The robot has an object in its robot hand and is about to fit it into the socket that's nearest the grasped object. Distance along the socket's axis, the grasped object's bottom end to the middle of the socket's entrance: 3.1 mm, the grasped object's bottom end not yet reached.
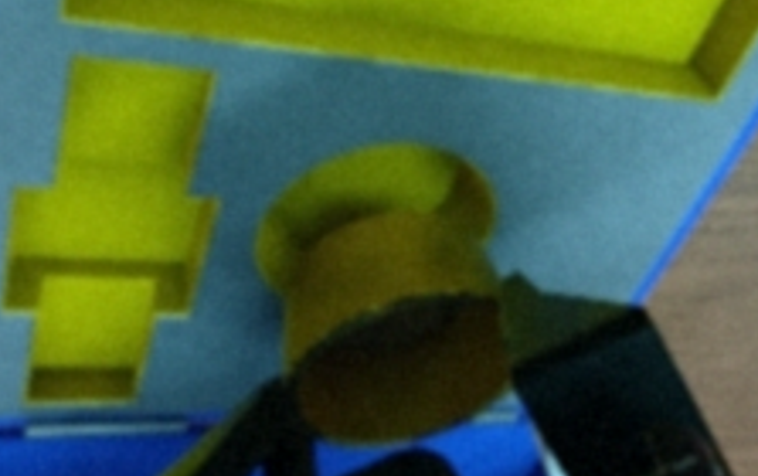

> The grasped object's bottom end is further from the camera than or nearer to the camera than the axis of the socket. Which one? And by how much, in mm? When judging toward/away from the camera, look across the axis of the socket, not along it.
12.6 mm further
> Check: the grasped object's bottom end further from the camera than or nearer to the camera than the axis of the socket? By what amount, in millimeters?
12.6 mm further
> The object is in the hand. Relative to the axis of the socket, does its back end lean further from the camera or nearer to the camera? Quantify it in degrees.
1° further
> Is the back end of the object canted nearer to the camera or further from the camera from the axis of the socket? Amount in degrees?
1° further
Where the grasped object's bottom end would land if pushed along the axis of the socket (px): (384, 270)
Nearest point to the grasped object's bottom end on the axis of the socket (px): (382, 247)
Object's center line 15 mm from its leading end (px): (400, 333)
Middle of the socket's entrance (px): (379, 237)
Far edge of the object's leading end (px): (401, 337)
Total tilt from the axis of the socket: 1°
